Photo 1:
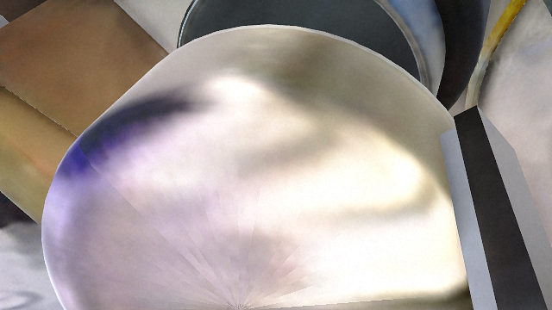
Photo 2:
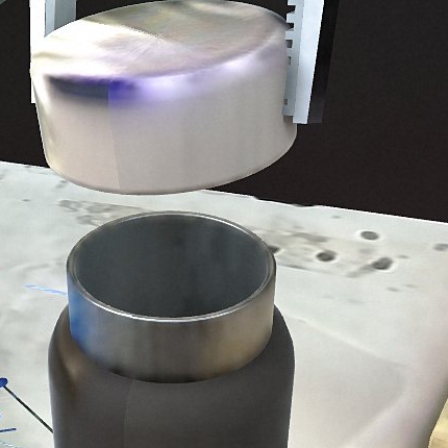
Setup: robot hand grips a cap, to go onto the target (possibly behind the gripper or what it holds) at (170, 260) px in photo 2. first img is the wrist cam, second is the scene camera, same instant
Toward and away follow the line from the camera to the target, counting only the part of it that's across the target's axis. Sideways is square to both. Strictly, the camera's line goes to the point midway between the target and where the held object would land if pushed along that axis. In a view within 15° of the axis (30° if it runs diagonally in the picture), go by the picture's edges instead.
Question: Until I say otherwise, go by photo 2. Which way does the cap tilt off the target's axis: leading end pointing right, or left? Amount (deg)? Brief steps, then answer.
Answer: Leading end at (169, 135)
20 mm back along its center line: (162, 65)
If it were straight, that would be at (169, 64)
The difference has a component of 7.2 px left
At about 3.85 px/mm, that's 7.2 / 3.85 = 1.9 mm
Its tail end leans asin(1.9 / 20) = 5° that way, so its leading end points right
=> 5 deg right

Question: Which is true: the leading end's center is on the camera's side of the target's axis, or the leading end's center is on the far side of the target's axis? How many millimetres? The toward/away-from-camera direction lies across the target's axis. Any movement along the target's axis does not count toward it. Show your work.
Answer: Photo 2: leading end at (169, 135), target at (170, 260)
Photo 1: leading end at (288, 204), target at (296, 88)
Let g be the gap along the axis, d the offset away from photo 2's camera, and s the offset to the right in photo 2
s ≈ -0.5 mm
In photo 2 it looks 33.6 mm out along the axis: 0.85 g + 0.53 d = 33.6
In photo 1 it looks 9.7 mm across the axis (right is positive): 1.0 d + 0.02 s = 9.7
Solving: g = 33.5 mm, d = 9.7 mm
=> 9.7 mm to the far side
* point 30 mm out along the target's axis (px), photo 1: (248, 167)
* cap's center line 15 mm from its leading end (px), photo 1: (264, 256)
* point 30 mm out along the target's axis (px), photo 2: (171, 163)
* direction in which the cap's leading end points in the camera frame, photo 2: [0.11, 0.83, 0.55]
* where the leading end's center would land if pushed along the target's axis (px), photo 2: (169, 242)
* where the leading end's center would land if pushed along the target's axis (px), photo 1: (335, 109)

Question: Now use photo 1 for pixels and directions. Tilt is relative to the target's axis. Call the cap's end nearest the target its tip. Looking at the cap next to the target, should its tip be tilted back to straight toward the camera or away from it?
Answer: Its tip should be tilted back toward the camera.

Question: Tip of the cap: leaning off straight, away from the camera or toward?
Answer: Away
